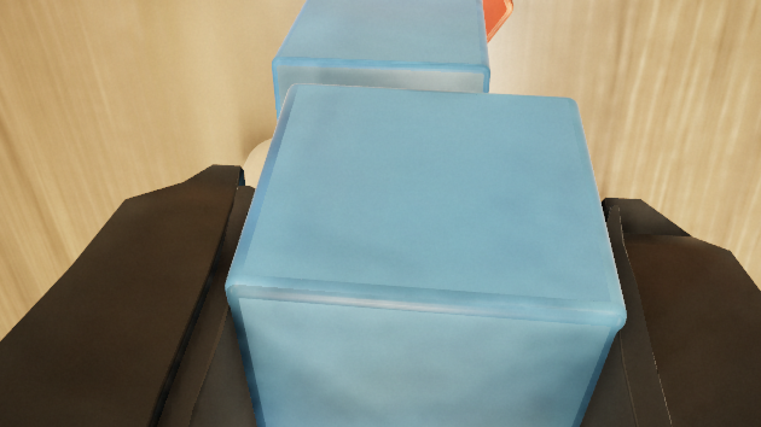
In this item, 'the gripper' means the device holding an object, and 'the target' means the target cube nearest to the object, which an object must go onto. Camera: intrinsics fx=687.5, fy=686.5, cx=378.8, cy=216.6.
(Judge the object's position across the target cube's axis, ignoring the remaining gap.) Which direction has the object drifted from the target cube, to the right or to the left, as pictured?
It has drifted to the right.
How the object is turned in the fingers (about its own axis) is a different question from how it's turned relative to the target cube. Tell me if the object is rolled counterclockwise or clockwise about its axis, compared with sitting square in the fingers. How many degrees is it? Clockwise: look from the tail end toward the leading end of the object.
0 degrees
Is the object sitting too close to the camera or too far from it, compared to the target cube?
Too close
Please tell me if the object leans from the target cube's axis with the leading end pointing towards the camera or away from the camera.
Towards
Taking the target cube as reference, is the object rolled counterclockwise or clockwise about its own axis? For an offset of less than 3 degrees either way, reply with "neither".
neither
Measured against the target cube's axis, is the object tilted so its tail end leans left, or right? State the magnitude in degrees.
2 degrees right
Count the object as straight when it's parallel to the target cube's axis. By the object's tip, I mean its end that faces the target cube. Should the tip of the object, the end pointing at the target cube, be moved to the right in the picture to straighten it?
Yes
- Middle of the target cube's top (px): (380, 161)
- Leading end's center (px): (424, 197)
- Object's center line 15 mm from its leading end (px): (419, 294)
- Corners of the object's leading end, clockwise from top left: (288, 78), (579, 93), (531, 292), (306, 277)
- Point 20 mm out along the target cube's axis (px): (363, 252)
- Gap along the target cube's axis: 13.1 mm
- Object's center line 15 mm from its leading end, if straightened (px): (417, 280)
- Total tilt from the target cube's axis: 7 degrees
